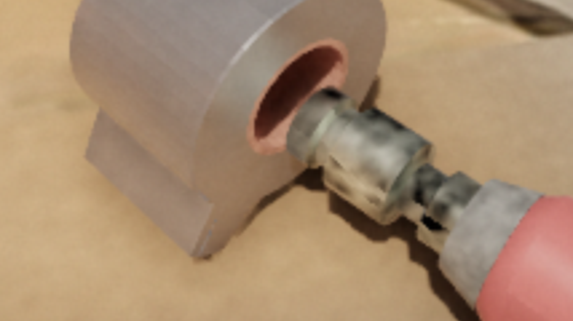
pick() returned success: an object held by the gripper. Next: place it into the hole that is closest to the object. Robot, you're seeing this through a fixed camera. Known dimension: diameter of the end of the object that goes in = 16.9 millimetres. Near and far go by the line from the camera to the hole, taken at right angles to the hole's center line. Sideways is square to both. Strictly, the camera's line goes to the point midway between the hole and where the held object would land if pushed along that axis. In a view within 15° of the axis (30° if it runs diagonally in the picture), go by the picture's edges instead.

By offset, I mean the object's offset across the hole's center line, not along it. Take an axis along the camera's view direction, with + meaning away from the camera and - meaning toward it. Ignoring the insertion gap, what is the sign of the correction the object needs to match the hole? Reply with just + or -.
-
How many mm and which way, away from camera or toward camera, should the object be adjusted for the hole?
4.3 mm toward the camera.
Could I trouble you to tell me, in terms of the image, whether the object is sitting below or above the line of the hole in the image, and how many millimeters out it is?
Below, 2.1 mm
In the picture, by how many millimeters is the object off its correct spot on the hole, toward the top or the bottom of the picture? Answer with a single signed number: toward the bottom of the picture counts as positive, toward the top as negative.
+2.1 mm
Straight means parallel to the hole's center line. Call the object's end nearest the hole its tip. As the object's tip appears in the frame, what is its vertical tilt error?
Tip tilted down
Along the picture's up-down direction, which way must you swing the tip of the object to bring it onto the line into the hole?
Upward
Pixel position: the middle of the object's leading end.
(309, 117)
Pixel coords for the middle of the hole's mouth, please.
(301, 97)
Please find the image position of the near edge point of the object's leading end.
(294, 106)
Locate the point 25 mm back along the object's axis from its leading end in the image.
(413, 186)
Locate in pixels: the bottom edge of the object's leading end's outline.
(285, 150)
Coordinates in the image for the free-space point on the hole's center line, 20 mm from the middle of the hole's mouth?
(380, 157)
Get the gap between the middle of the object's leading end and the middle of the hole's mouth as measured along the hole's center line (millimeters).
1.8 mm
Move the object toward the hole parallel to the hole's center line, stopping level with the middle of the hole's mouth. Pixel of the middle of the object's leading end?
(302, 112)
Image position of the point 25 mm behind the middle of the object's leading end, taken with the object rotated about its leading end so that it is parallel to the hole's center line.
(407, 193)
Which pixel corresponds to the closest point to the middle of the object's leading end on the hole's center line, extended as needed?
(307, 102)
